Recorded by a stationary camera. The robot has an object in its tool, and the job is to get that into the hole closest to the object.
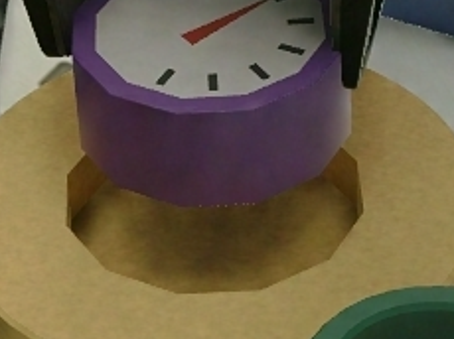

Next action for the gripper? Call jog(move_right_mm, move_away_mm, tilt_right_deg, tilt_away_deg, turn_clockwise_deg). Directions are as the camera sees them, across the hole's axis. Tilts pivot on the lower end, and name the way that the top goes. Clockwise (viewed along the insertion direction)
jog(-0.7, -5.1, 1, 0, 0)
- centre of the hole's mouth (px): (213, 192)
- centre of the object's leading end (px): (214, 119)
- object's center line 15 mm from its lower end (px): (210, 50)
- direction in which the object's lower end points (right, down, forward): [0.05, 0.78, 0.62]
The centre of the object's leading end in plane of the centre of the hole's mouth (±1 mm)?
no
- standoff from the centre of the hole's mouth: 12.2 mm
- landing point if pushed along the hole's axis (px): (216, 174)
